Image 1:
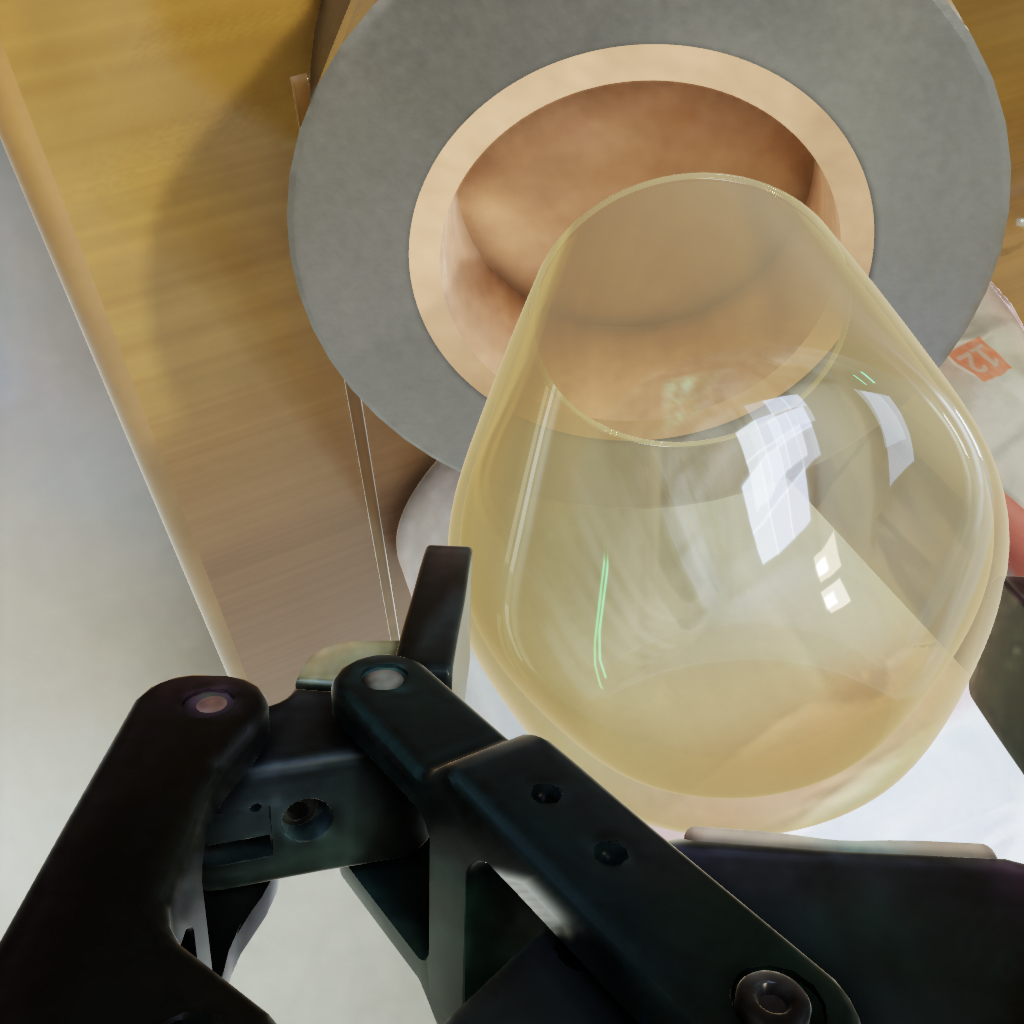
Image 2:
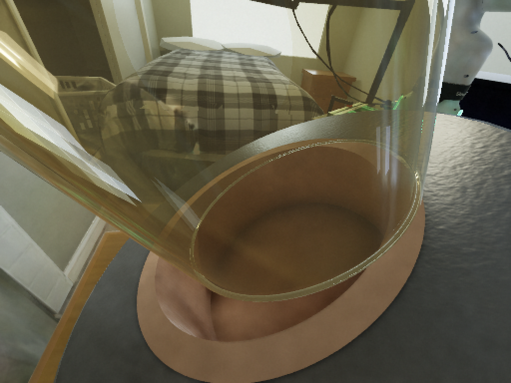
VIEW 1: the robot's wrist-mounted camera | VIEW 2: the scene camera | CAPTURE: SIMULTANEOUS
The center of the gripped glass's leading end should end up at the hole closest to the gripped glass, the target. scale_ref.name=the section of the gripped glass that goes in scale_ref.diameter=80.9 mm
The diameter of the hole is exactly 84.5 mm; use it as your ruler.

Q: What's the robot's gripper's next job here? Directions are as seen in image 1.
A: Swing the gripped glass's back end 4° away from the camera, pivoting on its leading end. Move the gripped glass 10 mm left and 10 mm toward the camera. Then push it straight in.
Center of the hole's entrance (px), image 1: (636, 274)
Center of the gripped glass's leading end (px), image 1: (686, 322)
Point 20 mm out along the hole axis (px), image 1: (639, 332)
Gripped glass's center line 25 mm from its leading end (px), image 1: (696, 391)
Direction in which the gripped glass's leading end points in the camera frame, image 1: [0.05, -0.69, 0.73]
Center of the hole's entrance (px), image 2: (255, 208)
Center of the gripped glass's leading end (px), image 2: (284, 196)
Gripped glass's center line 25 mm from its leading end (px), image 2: (250, 124)
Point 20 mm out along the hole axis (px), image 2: (228, 164)
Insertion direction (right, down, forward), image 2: [0.43, 0.75, 0.50]
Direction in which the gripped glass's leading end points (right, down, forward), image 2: [0.44, 0.79, 0.44]
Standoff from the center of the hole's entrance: 5 mm
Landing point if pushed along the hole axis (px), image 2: (290, 207)
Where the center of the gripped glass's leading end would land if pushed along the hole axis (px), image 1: (685, 308)
